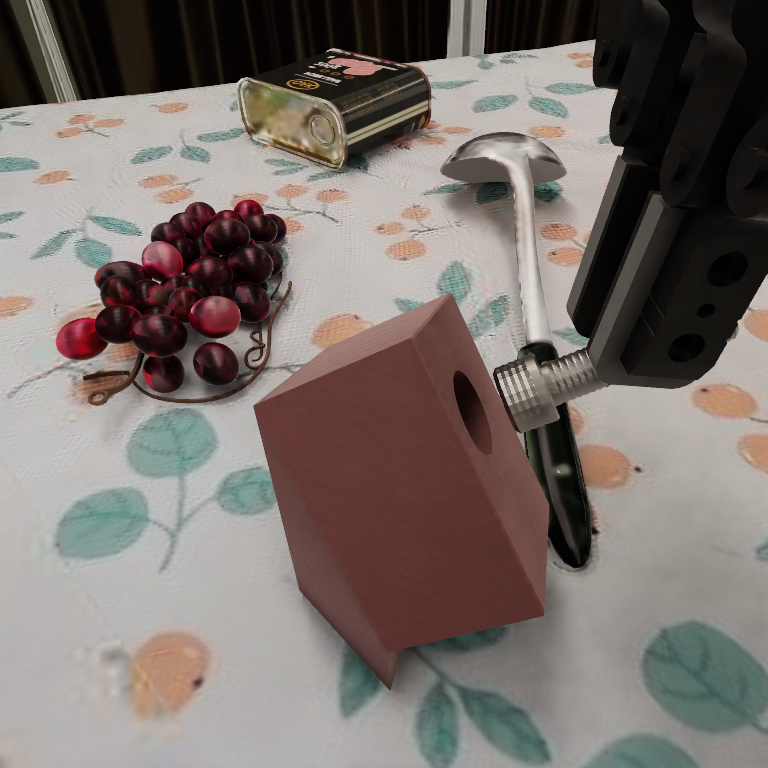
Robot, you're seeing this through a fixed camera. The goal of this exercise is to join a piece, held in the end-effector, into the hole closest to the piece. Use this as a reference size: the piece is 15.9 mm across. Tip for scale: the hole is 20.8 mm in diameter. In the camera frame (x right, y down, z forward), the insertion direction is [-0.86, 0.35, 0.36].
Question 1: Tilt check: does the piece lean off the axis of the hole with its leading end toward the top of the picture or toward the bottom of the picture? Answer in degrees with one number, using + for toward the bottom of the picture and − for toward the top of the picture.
1
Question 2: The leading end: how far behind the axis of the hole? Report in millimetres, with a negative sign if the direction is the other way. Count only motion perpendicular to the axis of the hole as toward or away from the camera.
-0.6
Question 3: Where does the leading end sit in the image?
[504, 401]
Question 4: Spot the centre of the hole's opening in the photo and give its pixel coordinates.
[473, 412]
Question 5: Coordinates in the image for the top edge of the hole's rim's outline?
[457, 370]
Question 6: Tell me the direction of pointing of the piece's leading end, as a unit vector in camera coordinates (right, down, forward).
[-0.90, 0.37, 0.23]
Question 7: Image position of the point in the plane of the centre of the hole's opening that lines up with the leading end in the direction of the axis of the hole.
[473, 413]
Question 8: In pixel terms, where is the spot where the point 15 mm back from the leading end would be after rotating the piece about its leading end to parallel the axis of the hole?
[568, 378]
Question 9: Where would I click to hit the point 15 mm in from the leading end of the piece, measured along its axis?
[568, 377]
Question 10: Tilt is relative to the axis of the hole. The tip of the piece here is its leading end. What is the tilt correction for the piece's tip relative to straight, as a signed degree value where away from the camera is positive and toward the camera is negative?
+8°
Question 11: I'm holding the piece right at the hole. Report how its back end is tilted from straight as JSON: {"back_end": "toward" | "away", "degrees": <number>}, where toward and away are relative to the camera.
{"back_end": "away", "degrees": 8}
